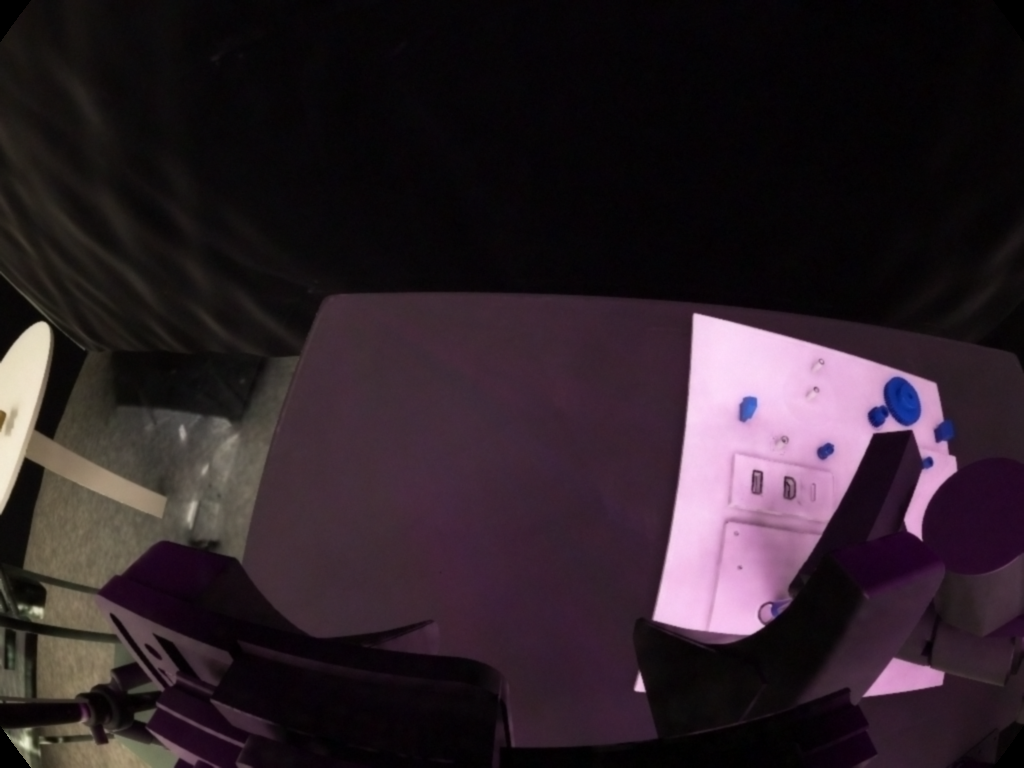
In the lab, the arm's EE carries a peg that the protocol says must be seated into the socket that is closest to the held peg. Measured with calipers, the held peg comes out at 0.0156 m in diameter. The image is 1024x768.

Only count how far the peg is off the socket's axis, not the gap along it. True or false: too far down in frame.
False
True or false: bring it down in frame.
True
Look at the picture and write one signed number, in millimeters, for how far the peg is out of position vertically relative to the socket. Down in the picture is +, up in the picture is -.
-3.7 mm
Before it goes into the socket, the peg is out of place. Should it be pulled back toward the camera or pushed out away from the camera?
Pulled back
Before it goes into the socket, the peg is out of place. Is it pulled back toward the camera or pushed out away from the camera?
Pushed out
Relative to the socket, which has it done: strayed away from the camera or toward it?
away
